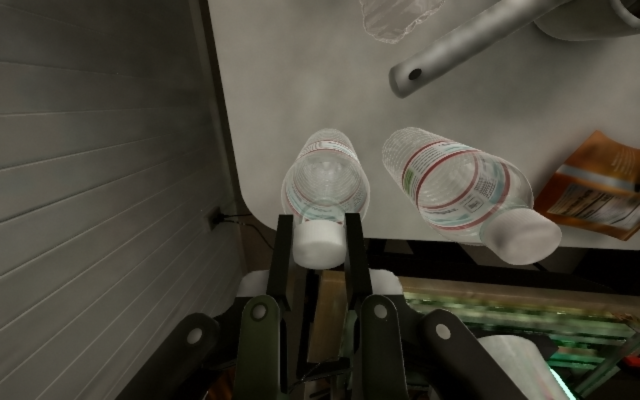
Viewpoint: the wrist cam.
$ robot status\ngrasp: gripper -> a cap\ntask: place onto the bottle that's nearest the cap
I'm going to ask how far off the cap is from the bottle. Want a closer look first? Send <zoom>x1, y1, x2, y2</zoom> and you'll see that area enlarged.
<zoom>260, 180, 380, 300</zoom>
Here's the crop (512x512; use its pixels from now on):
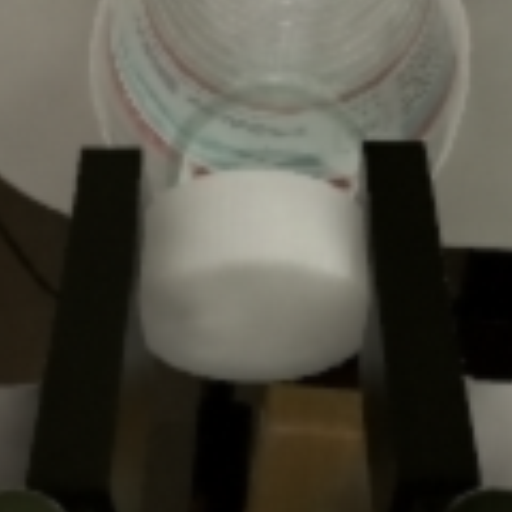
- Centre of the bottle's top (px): (271, 184)
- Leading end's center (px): (254, 242)
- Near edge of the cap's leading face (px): (263, 168)
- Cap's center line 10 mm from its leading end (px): (254, 319)
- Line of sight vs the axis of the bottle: 32 degrees
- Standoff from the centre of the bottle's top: 12.9 mm
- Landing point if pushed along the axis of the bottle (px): (260, 183)
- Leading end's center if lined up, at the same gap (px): (267, 243)
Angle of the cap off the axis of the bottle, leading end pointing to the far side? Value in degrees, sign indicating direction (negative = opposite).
-20
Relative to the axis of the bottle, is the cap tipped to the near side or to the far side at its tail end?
Far side
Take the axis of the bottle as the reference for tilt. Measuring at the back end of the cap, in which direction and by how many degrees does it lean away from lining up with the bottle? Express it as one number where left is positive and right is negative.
-5°
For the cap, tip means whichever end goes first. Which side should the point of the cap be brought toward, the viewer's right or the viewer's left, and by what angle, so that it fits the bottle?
The viewer's right, 5°
